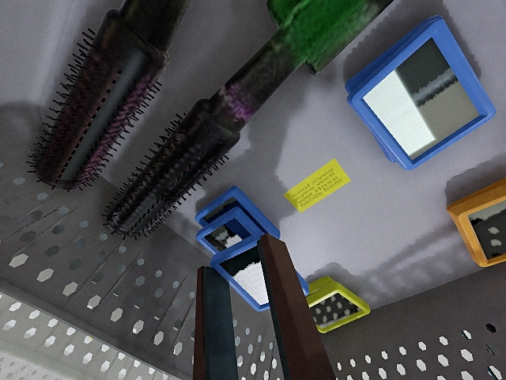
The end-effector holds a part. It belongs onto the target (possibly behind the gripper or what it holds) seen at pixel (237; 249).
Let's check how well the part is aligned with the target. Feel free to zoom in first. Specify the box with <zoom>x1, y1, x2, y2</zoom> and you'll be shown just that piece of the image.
<zoom>170, 130, 410, 370</zoom>
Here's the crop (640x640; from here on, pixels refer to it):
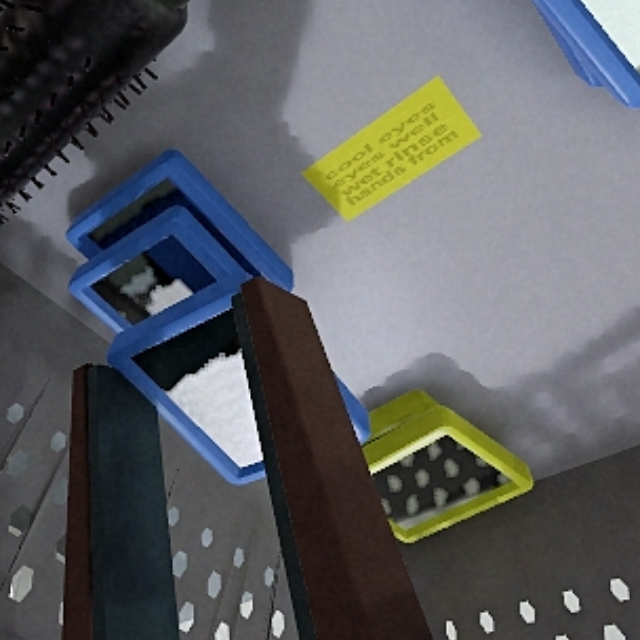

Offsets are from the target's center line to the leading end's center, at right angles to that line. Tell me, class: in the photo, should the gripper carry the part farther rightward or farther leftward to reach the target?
It should carry it farther leftward.

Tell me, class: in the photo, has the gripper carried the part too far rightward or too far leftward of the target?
It has carried it too far rightward.

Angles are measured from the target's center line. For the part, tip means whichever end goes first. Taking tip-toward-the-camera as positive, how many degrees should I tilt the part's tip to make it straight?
2 degrees

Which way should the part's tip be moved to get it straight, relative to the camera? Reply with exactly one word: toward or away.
toward
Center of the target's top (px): (180, 318)
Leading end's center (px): (240, 375)
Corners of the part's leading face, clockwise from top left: (108, 336), (245, 264), (372, 414), (236, 463)
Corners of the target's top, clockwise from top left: (61, 286), (175, 216), (298, 349), (184, 400)
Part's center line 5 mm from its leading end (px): (238, 392)
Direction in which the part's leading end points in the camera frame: [0.14, -0.45, 0.88]
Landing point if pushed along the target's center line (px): (245, 324)
